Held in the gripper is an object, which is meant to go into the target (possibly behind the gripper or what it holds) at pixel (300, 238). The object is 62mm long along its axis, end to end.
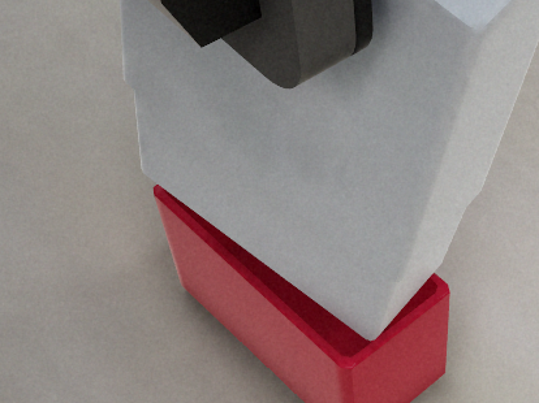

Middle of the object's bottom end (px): (296, 215)
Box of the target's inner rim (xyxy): [158, 127, 443, 362]
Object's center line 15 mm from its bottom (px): (306, 154)
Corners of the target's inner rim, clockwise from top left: (158, 188), (259, 127), (443, 288), (347, 362)
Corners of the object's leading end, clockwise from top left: (137, 169), (224, 93), (445, 258), (371, 343)
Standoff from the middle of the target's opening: 5.2 mm
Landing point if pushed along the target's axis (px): (299, 240)

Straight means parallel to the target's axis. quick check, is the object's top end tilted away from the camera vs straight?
no

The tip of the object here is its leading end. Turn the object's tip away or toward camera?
toward

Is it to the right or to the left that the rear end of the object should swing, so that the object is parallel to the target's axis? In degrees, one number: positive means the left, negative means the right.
7

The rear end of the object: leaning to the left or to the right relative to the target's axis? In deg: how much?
7 degrees right

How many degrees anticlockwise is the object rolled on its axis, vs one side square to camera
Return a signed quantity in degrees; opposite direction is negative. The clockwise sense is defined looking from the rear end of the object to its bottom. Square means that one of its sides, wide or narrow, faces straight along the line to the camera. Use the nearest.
-32

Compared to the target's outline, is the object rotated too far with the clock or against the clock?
against

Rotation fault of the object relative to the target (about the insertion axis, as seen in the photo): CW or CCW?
CCW
